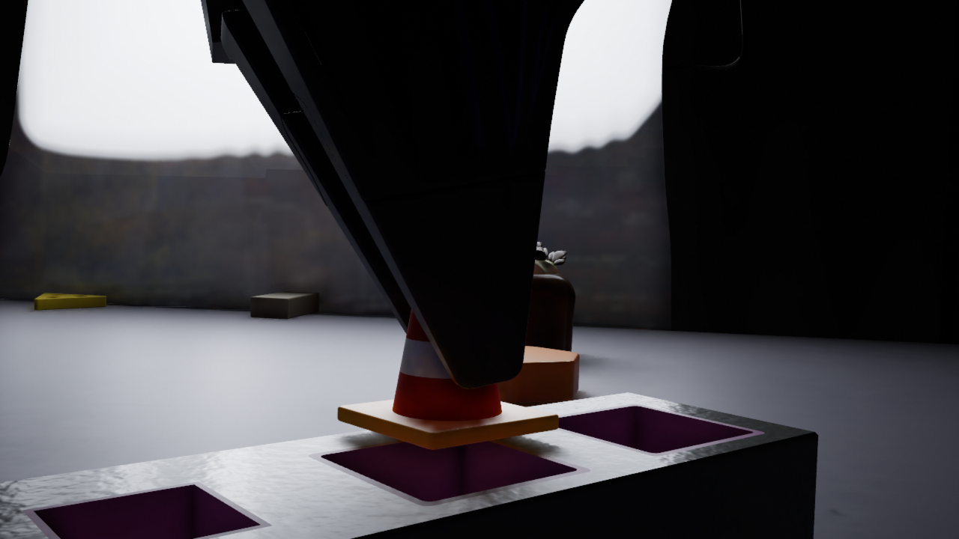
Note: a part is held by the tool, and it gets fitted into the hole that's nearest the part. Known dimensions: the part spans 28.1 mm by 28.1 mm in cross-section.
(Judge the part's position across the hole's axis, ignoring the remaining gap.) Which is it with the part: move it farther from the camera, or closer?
Move it closer to the camera, 16.4 mm.
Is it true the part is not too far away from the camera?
No
